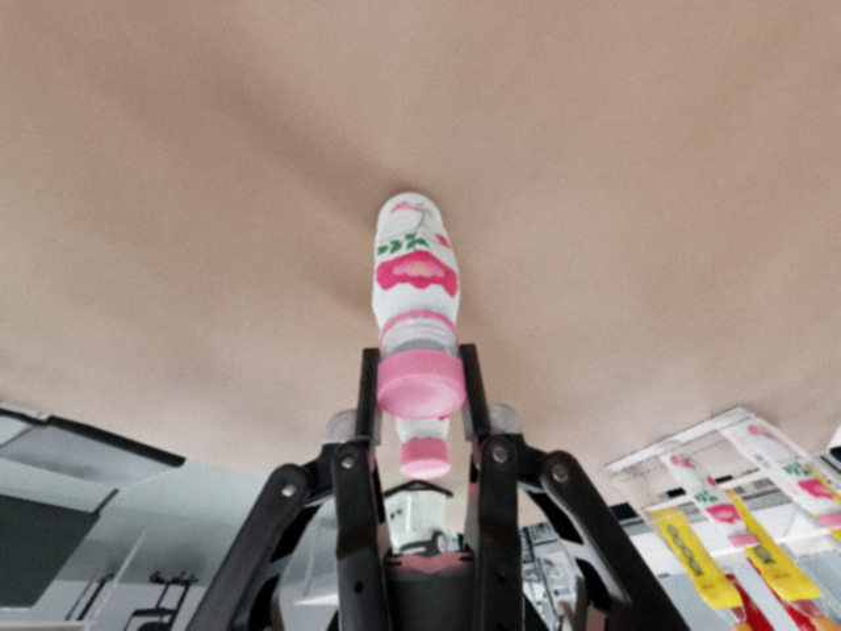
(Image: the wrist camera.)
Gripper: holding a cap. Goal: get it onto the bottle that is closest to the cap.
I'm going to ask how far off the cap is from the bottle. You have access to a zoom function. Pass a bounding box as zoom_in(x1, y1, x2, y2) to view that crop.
zoom_in(340, 300, 490, 450)
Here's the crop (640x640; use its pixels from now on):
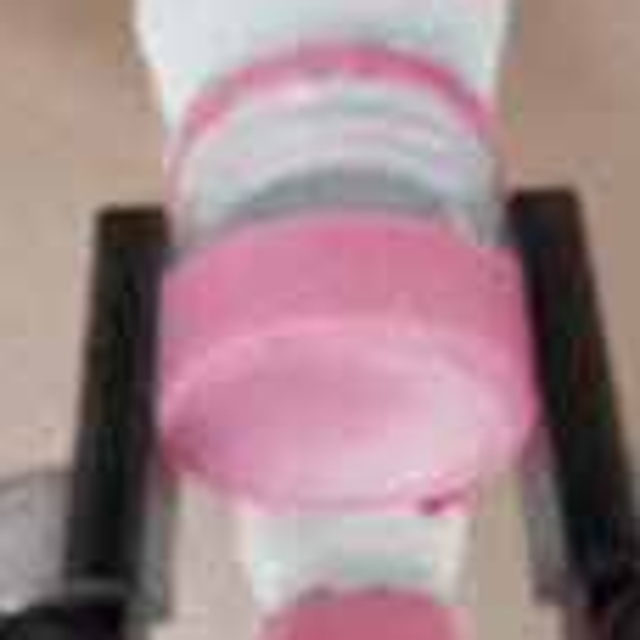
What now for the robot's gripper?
Tilt the cap's back end 6° to the near side, pivoting on its leading end. Then guide it straight on.
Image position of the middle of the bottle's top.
[341, 266]
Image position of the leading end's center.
[342, 327]
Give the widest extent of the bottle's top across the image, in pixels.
309
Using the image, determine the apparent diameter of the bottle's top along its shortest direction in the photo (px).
207
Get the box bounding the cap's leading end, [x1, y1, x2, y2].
[147, 208, 535, 420]
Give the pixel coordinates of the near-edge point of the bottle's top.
[333, 153]
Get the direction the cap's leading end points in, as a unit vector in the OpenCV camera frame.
[-0.04, -0.70, 0.71]
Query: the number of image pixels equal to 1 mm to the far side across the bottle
6.0
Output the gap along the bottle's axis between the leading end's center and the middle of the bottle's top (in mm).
8.9
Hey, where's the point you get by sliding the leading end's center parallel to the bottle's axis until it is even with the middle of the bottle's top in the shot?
[337, 264]
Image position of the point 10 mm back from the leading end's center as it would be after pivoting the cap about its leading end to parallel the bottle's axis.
[348, 408]
